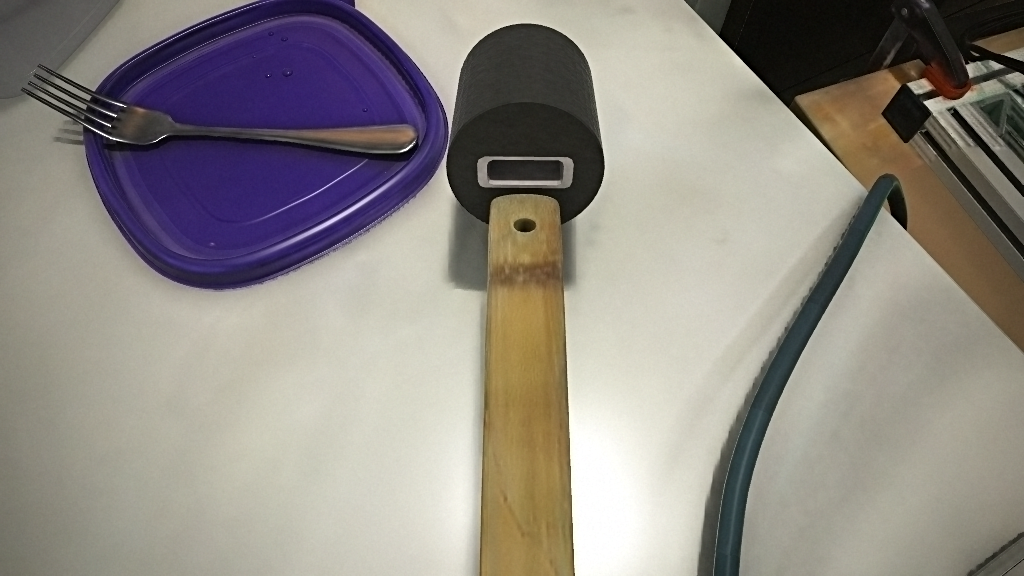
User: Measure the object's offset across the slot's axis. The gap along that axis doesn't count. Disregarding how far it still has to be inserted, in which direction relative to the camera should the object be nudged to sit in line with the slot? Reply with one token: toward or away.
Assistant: toward
